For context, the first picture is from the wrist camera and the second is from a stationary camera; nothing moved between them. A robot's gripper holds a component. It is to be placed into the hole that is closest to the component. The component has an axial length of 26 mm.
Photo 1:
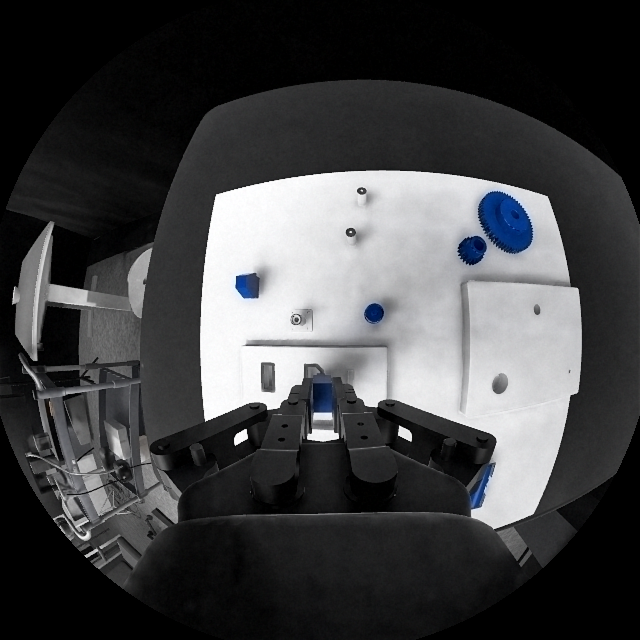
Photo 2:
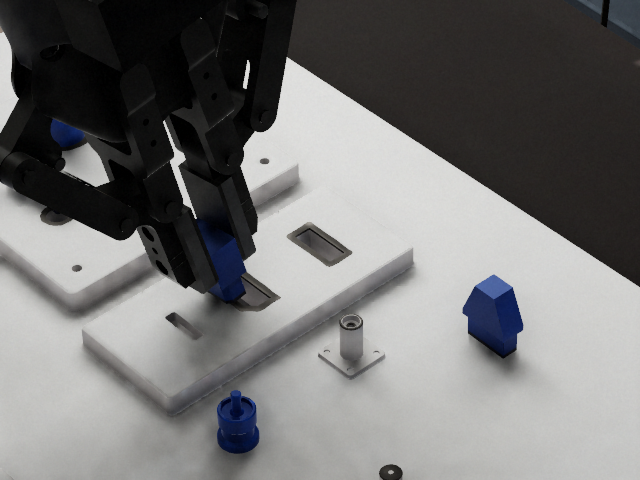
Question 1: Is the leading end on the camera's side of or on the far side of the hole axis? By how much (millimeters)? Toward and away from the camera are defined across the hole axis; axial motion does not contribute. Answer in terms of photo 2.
Camera's side, 2.3 mm
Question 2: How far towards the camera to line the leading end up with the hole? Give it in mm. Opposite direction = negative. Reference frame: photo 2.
-2.3
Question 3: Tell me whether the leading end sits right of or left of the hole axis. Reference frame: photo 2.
Left
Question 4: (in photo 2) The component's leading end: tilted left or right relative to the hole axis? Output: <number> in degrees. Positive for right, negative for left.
13
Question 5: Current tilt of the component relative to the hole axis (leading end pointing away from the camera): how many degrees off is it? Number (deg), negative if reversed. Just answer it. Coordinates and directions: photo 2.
-1
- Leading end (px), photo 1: (322, 383)
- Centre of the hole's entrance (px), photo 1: (313, 379)
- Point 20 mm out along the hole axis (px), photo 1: (307, 384)
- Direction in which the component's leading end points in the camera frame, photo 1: [0.00, -0.09, 1.00]
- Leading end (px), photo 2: (224, 290)
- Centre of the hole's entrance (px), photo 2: (243, 291)
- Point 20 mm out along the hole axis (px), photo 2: (241, 249)
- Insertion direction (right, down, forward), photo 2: [0.02, 0.76, 0.65]
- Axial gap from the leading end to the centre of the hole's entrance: 2.8 mm
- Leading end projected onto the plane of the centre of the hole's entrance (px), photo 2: (224, 296)
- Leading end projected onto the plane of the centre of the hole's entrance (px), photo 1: (322, 382)
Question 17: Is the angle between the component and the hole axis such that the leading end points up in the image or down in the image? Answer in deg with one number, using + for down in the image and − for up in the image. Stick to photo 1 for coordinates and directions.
-9
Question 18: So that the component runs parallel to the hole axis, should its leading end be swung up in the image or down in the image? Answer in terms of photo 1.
Down
